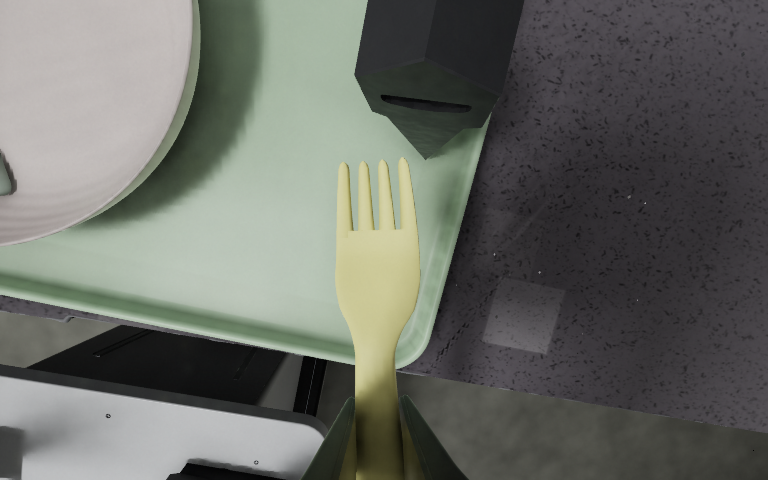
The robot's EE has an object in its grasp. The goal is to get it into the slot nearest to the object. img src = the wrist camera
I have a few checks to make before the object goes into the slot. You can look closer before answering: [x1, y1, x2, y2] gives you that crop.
[90, 0, 540, 450]
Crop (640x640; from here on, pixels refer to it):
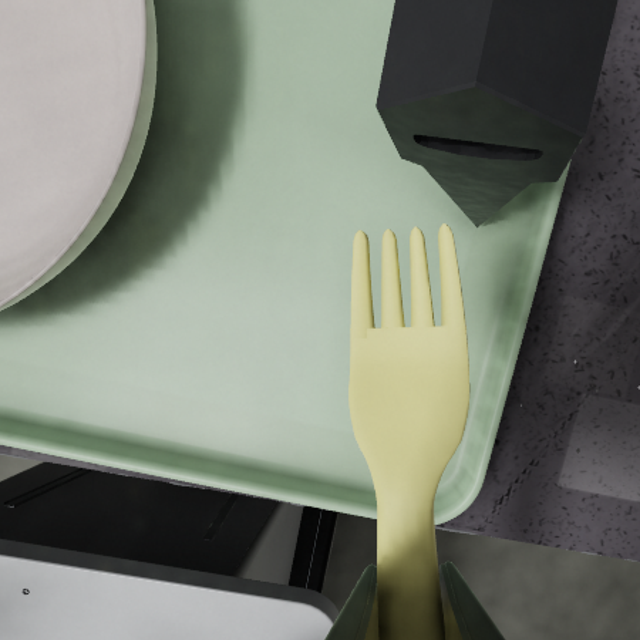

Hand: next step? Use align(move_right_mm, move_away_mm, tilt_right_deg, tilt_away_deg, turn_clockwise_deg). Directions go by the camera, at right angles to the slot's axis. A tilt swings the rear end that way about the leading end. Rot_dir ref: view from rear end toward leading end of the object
align(12.3, 6.8, -14, -1, 0)

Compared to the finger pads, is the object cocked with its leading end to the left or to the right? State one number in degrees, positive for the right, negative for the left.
-1.3

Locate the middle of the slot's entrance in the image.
(476, 149)

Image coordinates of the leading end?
(402, 228)

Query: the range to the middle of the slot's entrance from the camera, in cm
9.5 cm

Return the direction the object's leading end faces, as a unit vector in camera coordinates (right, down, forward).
[-0.04, -0.99, -0.12]

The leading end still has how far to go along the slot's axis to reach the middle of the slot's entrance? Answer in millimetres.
21.5 mm

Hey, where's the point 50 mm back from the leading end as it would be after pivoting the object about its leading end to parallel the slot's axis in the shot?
(358, 450)

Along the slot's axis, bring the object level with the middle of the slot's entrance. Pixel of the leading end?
(423, 123)
